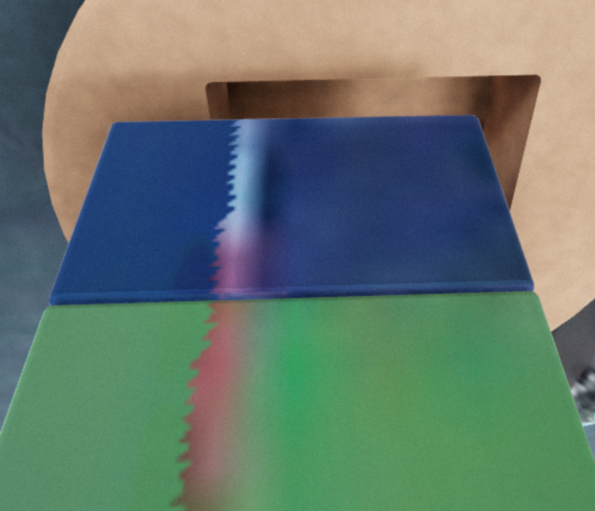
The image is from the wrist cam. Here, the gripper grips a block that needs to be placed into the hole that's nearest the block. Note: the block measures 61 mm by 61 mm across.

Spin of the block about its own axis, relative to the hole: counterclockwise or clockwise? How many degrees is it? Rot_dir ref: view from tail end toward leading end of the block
0°
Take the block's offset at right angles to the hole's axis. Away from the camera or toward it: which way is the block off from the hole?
toward
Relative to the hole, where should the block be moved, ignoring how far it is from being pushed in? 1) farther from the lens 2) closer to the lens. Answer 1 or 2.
1
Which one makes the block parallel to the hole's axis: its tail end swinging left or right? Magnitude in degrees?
1° right
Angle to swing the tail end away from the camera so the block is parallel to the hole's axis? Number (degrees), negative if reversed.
-5
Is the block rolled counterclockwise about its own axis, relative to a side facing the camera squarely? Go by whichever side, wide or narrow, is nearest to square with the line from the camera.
yes
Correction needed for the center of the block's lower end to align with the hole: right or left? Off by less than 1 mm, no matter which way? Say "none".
right
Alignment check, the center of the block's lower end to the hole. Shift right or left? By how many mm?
15 mm right
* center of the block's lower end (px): (303, 242)
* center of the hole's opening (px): (369, 212)
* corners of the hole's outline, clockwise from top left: (204, 82), (542, 74), (487, 304), (241, 314)
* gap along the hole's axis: 14 mm
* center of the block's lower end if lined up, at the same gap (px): (375, 254)
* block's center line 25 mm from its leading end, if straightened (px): (304, 338)
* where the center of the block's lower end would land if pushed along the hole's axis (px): (302, 200)
